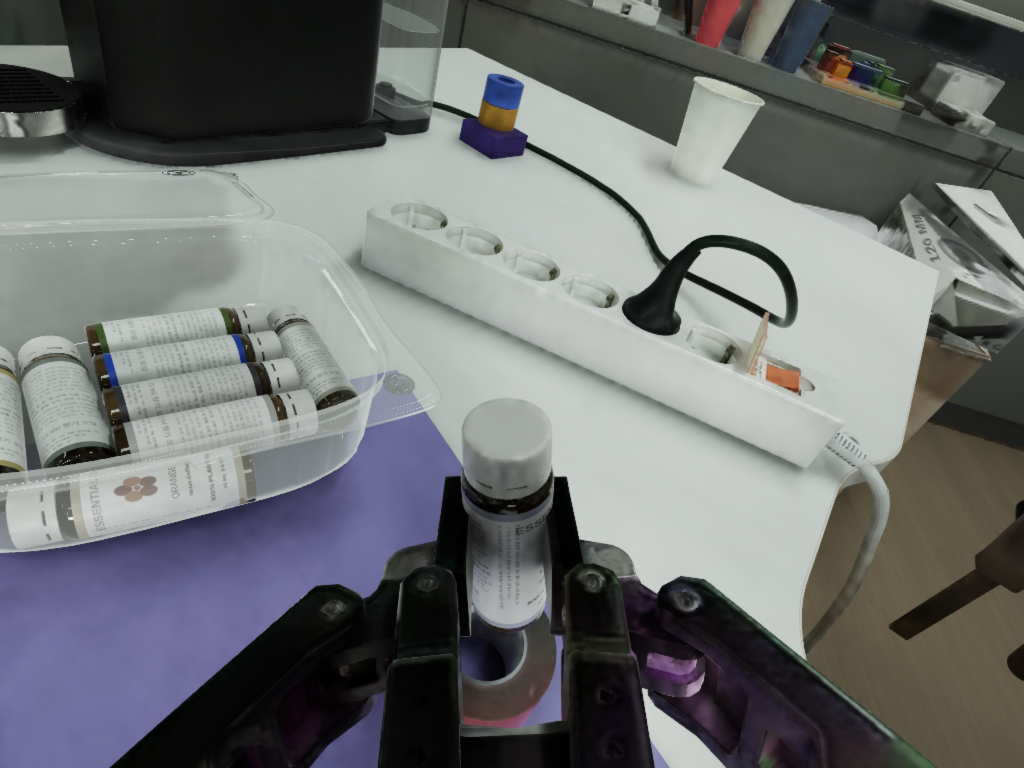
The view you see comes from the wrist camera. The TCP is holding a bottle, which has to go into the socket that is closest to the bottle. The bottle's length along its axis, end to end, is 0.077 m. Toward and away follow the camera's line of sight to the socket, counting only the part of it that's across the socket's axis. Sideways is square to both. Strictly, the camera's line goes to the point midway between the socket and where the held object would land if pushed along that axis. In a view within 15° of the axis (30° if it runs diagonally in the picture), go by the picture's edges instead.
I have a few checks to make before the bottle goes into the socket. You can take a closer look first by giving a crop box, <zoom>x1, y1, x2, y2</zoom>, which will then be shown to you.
<zoom>370, 348, 790, 768</zoom>
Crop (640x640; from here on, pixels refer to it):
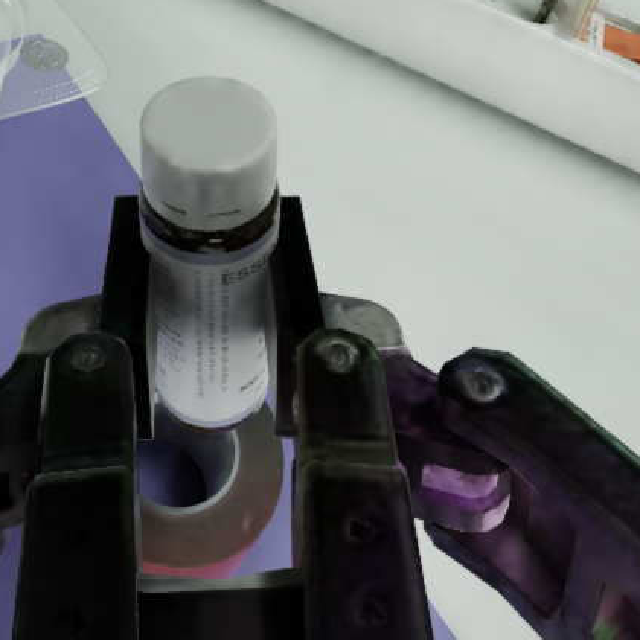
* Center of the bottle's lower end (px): (211, 382)
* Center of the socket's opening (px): (177, 446)
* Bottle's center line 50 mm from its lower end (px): (209, 230)
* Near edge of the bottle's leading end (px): (188, 432)
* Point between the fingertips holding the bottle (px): (209, 239)
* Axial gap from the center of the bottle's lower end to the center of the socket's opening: 27.7 mm
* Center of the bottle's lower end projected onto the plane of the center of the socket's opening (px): (181, 444)
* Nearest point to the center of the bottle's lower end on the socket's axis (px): (208, 384)
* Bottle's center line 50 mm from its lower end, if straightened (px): (284, 235)

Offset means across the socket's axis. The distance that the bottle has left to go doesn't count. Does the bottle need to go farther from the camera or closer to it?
Closer to the camera, by 0.8 mm.

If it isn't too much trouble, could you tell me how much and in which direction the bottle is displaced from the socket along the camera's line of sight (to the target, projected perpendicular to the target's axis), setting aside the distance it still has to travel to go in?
0.8 mm away from the camera

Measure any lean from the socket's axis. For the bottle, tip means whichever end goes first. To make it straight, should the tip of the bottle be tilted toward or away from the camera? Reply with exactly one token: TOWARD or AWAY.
TOWARD

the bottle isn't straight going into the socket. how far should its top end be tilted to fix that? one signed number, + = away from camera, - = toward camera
+6°
